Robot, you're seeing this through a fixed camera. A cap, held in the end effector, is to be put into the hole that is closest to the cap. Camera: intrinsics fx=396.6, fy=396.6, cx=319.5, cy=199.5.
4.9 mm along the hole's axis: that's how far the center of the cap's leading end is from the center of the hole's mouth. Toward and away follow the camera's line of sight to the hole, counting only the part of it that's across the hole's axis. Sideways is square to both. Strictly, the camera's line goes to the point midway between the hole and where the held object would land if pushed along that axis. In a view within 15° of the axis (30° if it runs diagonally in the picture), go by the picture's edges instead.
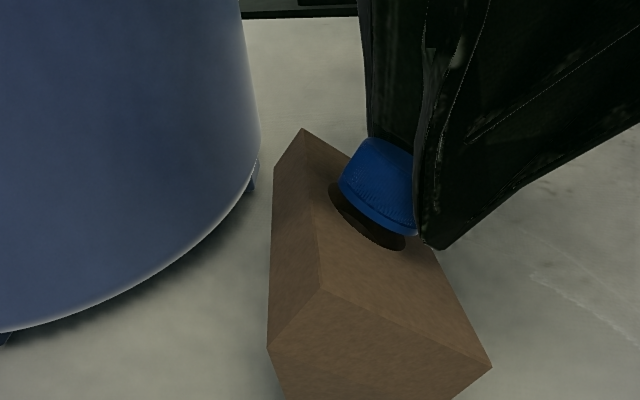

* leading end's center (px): (378, 204)
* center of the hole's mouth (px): (367, 214)
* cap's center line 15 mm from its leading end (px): (406, 164)
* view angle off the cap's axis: 72°
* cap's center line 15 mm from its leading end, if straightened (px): (410, 166)
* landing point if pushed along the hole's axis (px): (368, 215)

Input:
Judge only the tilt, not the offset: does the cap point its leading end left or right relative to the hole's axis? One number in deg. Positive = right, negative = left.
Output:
5

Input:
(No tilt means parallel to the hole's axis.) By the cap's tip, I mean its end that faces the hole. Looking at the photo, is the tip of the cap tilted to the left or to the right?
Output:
To the right.
